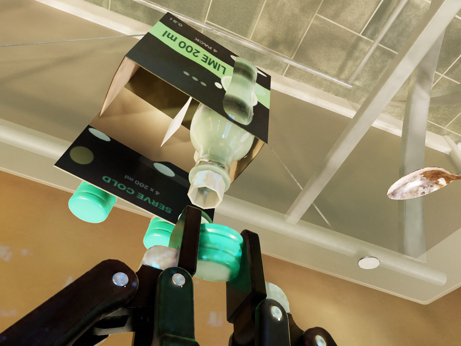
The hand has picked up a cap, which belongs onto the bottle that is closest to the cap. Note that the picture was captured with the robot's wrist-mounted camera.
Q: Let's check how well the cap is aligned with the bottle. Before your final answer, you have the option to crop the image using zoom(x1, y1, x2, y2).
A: zoom(130, 100, 330, 300)
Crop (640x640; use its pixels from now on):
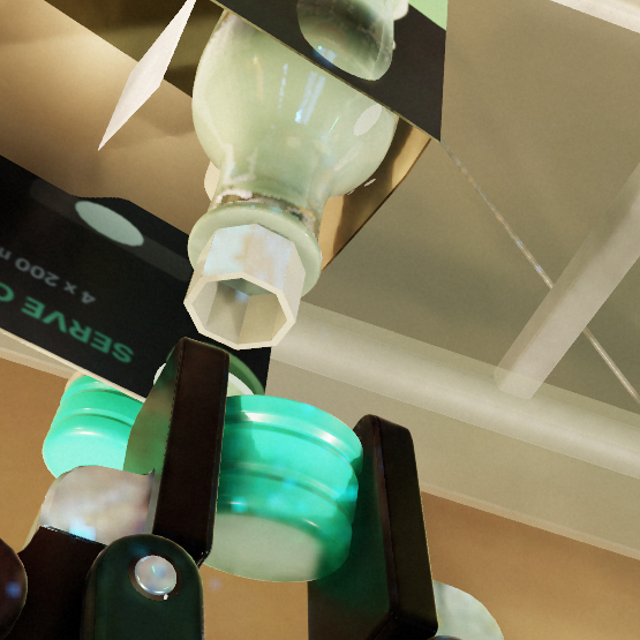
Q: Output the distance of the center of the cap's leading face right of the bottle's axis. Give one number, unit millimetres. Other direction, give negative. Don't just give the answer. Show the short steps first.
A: Leading end at (276, 439), bottle at (239, 312)
Gap along the axis ≈ 36.2 mm
Pushed straight on, it lands at (310, 271)
Its miss has a component of 59.7 px right
Scale that way ≈ 5.58 px/mm
Offset = 59.7 / 5.58 = 10.7 mm
Answer: 10.7
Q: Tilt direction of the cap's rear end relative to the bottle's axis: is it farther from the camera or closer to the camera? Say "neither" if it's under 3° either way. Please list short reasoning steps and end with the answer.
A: Leading end at (276, 439)
10 mm back along its center line: (263, 503)
If it were straight, that would be at (264, 497)
The difference has a component of 6.2 px farther from the camera
At about 4.01 px/mm, that's 6.2 / 4.01 = 1.5 mm
Its rear end leans asin(1.5 / 10) = 9° that way, so its leading end points closer to the camera
Answer: farther
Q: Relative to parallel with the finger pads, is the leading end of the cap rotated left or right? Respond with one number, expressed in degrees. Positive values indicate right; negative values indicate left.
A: 0
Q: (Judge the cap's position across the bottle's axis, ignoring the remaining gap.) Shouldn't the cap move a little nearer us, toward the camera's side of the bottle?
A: No
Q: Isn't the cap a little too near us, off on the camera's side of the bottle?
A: Yes
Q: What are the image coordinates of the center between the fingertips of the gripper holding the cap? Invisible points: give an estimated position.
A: (273, 423)
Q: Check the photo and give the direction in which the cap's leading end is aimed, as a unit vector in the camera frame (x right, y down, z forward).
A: [0.15, -0.76, 0.63]
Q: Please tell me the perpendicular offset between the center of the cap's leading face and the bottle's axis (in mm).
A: 17.9
